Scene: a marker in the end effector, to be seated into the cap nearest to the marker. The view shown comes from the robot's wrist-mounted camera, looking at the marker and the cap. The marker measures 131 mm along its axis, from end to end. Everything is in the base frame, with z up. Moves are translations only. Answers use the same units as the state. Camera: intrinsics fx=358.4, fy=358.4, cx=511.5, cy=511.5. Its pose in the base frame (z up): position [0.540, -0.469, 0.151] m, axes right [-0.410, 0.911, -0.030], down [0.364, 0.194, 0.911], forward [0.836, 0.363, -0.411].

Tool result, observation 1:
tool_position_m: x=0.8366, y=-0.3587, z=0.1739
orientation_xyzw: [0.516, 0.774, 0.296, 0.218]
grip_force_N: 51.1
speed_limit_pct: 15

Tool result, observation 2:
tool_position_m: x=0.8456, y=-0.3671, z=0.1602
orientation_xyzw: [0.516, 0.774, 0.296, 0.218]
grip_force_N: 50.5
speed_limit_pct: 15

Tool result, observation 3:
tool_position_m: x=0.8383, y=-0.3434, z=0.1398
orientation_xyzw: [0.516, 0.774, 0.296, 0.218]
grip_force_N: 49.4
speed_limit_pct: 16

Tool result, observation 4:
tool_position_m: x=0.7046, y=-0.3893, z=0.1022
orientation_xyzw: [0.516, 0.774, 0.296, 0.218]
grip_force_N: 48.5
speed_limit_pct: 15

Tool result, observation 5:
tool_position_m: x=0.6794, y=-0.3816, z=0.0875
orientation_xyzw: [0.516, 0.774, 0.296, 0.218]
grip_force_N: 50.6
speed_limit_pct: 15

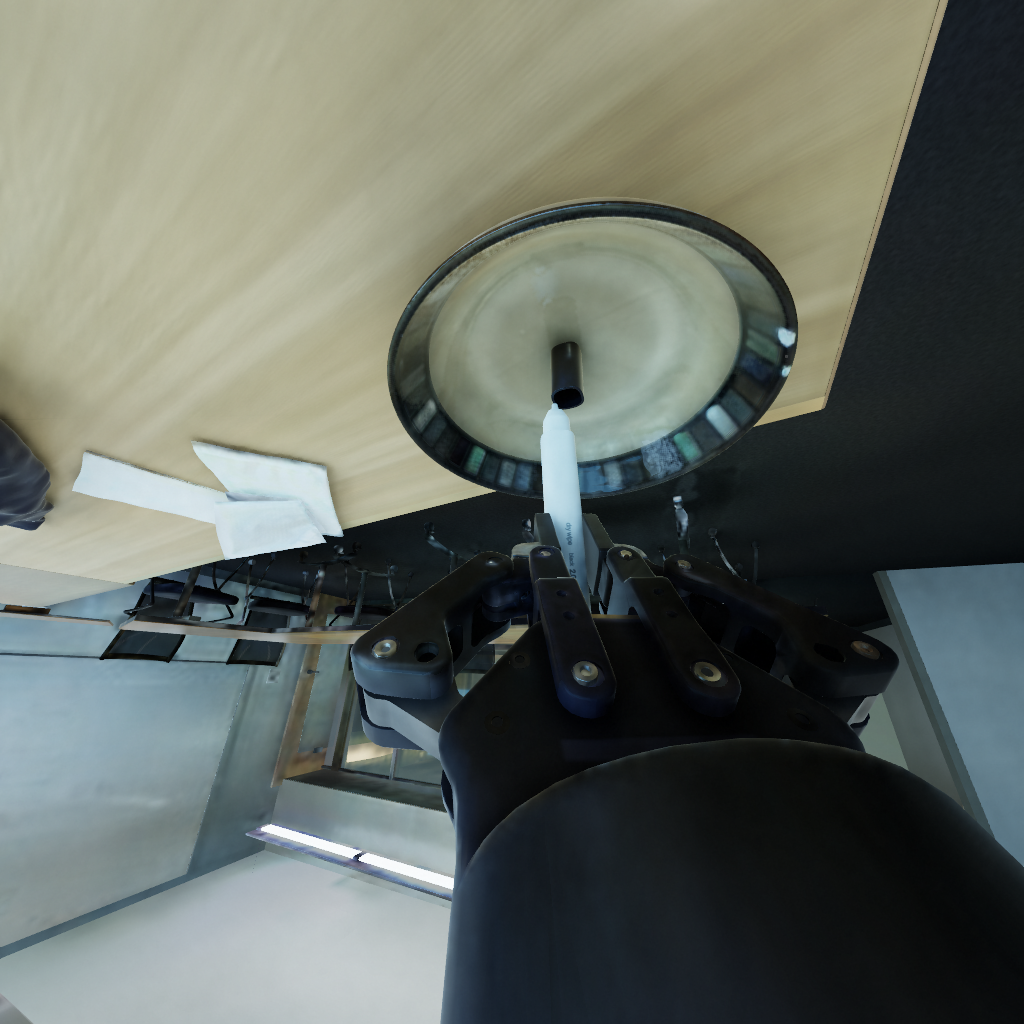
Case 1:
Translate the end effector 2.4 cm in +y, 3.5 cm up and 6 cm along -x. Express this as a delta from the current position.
x=-0.0600, y=0.0240, z=0.0350

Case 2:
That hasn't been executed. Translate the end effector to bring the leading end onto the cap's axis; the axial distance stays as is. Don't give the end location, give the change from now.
x=-0.0045, y=0.0061, z=0.0000

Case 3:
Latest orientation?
[0.516, 0.774, 0.296, 0.218]
